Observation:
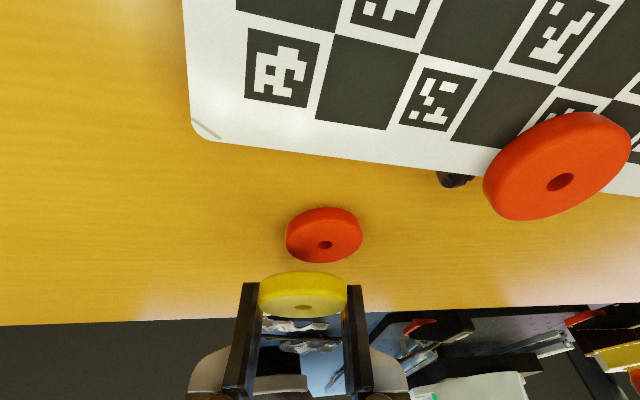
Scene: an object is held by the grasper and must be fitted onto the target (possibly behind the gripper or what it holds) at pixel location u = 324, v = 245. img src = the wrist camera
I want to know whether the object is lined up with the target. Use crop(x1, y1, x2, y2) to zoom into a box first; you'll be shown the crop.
crop(200, 170, 400, 370)
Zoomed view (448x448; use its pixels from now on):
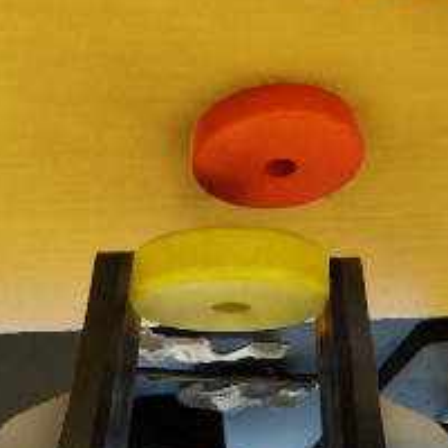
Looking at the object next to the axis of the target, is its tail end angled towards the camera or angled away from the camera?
away
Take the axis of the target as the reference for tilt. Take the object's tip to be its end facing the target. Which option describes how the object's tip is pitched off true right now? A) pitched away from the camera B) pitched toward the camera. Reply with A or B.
B
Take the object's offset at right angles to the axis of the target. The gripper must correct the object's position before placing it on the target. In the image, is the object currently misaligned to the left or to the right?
To the left
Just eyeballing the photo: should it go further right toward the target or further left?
It should go further right.
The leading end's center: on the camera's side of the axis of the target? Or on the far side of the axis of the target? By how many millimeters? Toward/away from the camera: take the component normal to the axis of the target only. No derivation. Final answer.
camera's side, 3 mm
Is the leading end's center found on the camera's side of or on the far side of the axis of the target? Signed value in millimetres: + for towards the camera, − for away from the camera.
3
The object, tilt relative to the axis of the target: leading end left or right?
right
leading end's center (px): (231, 258)
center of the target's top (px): (279, 168)
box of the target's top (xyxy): [192, 115, 364, 211]
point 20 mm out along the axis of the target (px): (290, 255)
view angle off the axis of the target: 58 deg
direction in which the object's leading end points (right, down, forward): [-0.02, -0.82, 0.58]
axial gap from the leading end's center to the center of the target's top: 21 mm
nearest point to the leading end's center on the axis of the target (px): (290, 259)
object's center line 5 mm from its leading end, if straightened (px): (232, 284)
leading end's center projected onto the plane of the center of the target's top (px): (225, 166)
